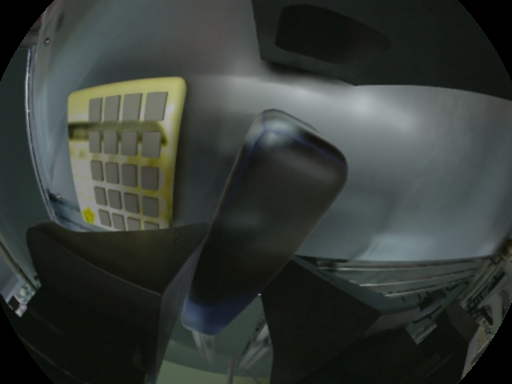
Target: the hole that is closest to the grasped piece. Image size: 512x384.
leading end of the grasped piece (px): x=302, y=123
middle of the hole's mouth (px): x=322, y=42
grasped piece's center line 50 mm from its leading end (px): x=243, y=236
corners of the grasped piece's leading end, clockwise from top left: x=270, y=105, x=317, y=127, x=354, y=157, x=273, y=115
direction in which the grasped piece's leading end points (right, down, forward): [0.39, -0.79, -0.47]
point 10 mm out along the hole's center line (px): x=316, y=70
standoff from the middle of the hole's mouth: 2.8 cm
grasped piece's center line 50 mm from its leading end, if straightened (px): x=267, y=245
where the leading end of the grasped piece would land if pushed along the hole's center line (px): x=321, y=39
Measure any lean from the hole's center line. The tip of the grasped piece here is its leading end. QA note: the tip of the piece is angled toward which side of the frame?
Right
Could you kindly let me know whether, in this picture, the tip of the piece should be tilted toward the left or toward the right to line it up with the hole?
The tip should be tilted toward the left.
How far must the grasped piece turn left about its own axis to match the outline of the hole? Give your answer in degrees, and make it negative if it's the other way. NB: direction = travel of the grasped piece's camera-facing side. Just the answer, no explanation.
-0.2
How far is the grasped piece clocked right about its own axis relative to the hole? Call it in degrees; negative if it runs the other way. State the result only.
-0.2
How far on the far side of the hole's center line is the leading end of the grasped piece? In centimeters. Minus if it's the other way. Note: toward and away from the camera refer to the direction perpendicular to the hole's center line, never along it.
-0.3
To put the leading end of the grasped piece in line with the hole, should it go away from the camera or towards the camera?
away
